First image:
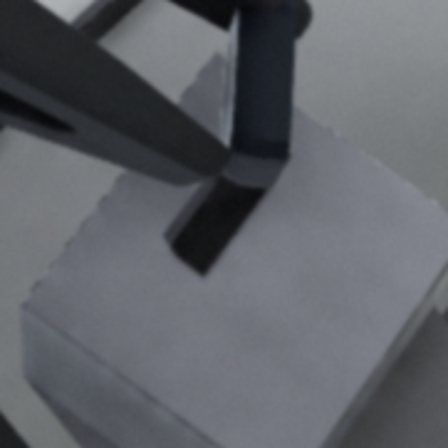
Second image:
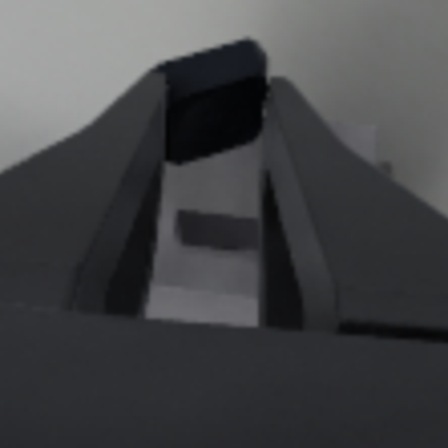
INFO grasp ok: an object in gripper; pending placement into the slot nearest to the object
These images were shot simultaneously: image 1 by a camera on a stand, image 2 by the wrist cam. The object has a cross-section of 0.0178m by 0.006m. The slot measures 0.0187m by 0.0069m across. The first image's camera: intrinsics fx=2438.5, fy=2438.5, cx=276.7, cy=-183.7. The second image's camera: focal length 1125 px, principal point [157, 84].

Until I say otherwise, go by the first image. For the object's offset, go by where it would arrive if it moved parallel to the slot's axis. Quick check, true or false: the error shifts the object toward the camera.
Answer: False
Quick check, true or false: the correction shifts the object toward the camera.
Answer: True
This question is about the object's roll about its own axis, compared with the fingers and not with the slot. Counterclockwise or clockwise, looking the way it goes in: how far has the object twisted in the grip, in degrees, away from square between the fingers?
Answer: counterclockwise, 27 degrees
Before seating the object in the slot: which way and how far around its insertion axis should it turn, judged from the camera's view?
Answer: clockwise 32°
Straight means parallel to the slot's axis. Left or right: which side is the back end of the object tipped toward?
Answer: Right
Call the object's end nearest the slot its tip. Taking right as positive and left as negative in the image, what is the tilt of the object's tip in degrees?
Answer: -3°
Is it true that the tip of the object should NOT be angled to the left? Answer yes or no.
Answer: yes
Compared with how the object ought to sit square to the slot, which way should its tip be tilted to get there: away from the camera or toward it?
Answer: Toward it
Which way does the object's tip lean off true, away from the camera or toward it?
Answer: Away
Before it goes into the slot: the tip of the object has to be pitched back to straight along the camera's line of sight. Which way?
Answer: Toward the lens
